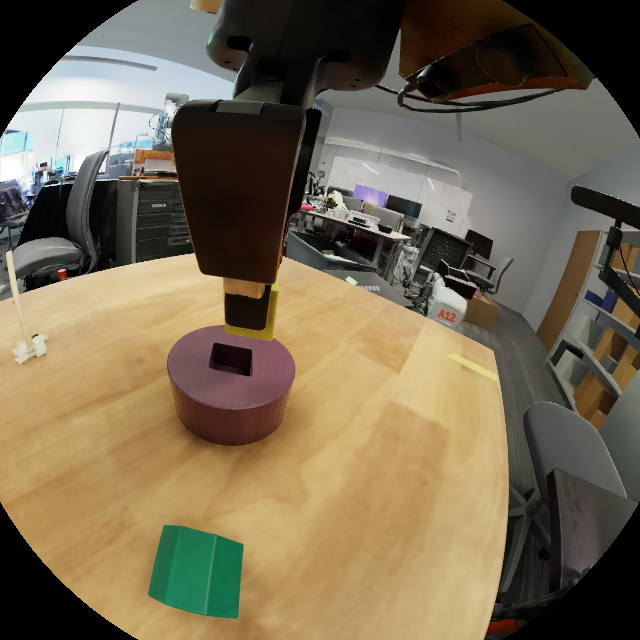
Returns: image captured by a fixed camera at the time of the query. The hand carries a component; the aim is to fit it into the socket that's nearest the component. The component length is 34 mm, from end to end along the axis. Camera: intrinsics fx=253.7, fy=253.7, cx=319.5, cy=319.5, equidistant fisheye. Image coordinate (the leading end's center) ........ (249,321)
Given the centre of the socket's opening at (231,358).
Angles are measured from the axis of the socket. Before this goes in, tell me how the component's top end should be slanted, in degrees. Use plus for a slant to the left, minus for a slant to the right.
-3°

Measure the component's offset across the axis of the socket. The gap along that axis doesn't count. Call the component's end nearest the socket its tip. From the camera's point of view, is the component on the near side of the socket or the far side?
The near side.

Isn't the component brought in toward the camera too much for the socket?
Yes

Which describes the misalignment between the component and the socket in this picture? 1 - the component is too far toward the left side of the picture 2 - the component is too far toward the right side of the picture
2

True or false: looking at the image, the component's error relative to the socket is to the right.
True

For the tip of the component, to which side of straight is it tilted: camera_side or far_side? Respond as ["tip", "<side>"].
["tip", "far_side"]

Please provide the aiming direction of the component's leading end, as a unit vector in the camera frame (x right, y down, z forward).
[-0.21, 0.77, 0.61]

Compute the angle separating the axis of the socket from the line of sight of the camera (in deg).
51°

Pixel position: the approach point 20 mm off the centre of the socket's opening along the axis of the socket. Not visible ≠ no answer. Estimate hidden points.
(232,334)

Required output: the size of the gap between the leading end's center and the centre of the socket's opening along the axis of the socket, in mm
34.8 mm

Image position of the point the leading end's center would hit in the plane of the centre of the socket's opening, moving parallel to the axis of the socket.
(245,365)
